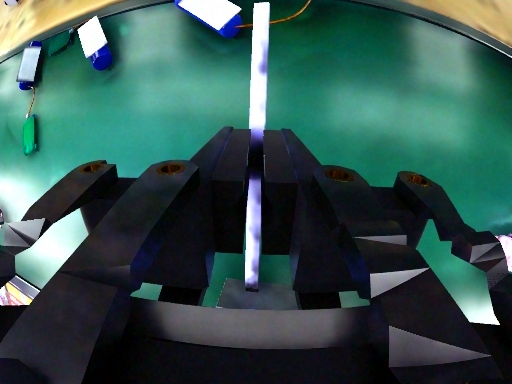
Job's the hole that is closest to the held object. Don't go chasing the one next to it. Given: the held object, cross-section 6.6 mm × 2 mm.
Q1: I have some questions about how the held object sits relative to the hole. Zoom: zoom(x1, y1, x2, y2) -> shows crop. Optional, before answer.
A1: zoom(200, 230, 300, 330)
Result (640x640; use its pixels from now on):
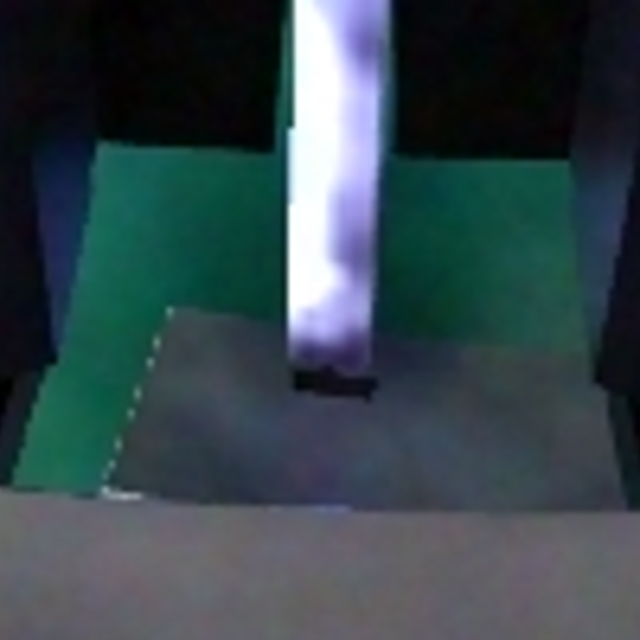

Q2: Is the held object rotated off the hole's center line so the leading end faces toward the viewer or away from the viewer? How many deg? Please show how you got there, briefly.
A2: If it were straight, the held object would be seen about 47° from end-on
It's seen about 51° from end-on
Its back end leans 51 - 47 = 4° away from the viewer, so its leading end points toward the viewer
Answer: toward, 4 degrees

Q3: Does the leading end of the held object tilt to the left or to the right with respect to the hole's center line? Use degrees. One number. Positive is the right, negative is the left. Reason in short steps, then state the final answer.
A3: Leading end at (329, 359)
20 mm back along its center line: (336, 162)
If it were straight, that would be at (335, 173)
The difference has a component of 1.5 px to the right
At about 12.81 px/mm, that's 1.5 / 12.81 = 0.1 mm
Its back end leans asin(0.1 / 20) = 0° that way
Answer: 0
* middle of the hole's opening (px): (331, 384)
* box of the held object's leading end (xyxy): [289, 345, 370, 374]
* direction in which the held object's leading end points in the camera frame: [-0.04, 0.95, 0.30]
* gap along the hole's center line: 2.7 mm
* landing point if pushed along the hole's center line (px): (329, 382)
